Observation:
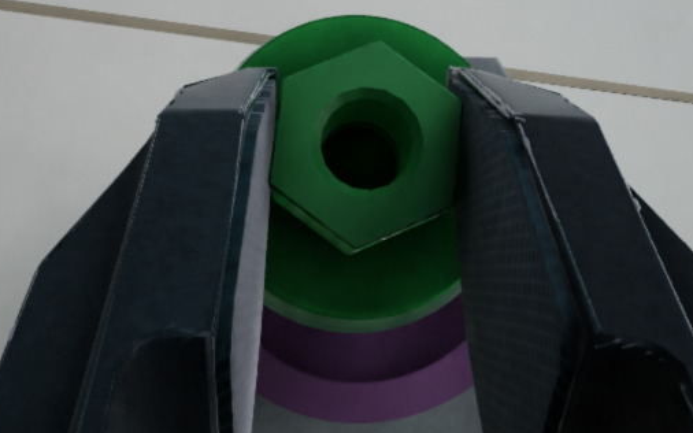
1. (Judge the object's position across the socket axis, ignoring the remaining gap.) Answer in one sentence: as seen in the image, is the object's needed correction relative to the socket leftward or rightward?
Its needed correction is leftward.
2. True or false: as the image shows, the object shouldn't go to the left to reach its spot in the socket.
False
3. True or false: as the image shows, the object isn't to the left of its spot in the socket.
True
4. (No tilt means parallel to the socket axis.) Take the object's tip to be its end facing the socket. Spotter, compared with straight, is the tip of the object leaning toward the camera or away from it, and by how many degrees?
Away from the camera, 21.5°
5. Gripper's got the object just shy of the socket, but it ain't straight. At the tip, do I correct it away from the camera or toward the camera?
Toward
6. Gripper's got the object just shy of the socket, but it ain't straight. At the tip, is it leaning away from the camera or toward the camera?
Away
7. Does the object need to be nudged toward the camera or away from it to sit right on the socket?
Toward it
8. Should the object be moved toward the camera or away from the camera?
toward the camera
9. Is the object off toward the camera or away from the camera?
away from the camera
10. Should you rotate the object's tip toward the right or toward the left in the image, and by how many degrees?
Toward the right, 5.3°
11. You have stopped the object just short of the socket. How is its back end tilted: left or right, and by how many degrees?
Right, 5.3°
